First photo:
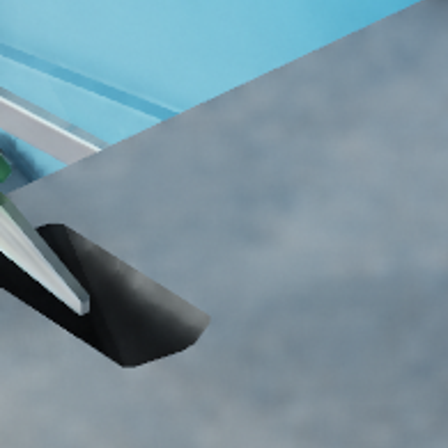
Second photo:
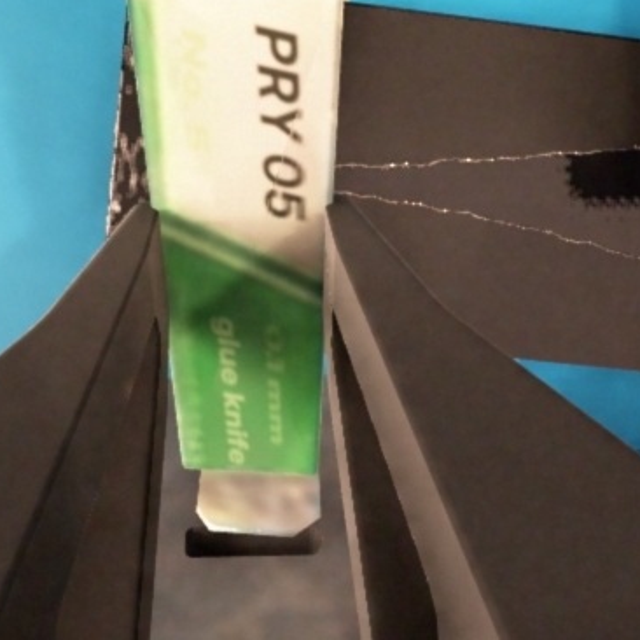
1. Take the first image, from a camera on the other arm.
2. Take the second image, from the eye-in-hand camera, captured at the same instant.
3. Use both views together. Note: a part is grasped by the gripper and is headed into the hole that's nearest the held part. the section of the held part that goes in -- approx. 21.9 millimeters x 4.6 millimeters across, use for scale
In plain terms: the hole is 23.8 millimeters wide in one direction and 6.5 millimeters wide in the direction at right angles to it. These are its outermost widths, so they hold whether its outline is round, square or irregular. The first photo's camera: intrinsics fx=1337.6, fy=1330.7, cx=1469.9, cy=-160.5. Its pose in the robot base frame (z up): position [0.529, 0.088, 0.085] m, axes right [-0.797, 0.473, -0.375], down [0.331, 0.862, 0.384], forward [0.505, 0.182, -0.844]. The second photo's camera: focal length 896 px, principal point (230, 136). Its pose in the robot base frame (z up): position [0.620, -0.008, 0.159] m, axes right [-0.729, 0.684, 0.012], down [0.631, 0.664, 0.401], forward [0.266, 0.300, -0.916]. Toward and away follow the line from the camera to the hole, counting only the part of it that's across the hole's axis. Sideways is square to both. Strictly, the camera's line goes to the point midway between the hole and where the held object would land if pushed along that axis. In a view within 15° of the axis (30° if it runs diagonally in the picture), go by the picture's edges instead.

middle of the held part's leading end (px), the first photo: (43, 280)
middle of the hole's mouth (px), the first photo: (94, 294)
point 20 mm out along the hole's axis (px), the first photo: (21, 125)
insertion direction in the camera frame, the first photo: [-0.19, 0.86, 0.47]
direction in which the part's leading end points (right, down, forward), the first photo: [-0.11, 0.79, 0.60]
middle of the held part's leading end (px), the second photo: (255, 534)
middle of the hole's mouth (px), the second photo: (253, 540)
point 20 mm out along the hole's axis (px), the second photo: (253, 450)
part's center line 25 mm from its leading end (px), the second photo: (253, 436)
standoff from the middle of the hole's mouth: 4 mm
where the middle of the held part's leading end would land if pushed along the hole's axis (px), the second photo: (255, 553)
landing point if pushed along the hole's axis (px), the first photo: (58, 314)
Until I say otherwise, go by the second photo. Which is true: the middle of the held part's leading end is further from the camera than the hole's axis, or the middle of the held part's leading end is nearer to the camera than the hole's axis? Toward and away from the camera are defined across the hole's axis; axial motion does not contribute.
nearer
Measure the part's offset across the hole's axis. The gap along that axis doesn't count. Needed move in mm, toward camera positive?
-3 mm
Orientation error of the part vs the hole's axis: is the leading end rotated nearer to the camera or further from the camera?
further
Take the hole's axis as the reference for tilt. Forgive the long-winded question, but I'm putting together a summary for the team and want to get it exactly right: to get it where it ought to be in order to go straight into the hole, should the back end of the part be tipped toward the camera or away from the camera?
Away
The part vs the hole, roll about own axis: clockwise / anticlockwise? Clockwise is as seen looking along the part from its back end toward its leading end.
clockwise
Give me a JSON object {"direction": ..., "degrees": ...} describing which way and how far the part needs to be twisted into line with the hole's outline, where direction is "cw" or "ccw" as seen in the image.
{"direction": "ccw", "degrees": 3}
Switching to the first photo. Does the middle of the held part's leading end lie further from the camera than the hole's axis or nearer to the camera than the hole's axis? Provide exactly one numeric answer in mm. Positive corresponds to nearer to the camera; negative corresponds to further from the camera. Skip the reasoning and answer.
1
